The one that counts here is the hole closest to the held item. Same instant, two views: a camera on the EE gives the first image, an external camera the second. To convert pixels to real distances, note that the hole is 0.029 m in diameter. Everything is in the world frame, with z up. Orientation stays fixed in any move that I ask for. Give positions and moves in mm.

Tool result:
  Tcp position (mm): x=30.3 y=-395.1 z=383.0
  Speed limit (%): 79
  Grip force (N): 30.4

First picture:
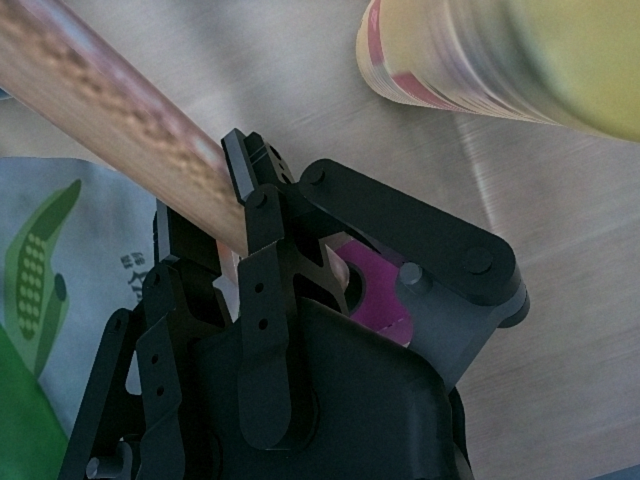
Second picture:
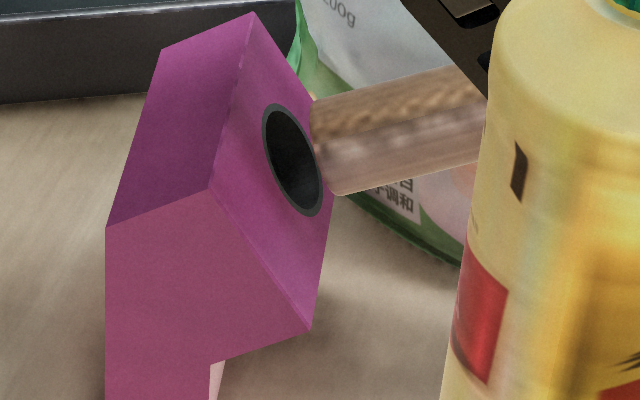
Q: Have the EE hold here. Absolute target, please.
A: x=30.3 y=-395.1 z=383.0
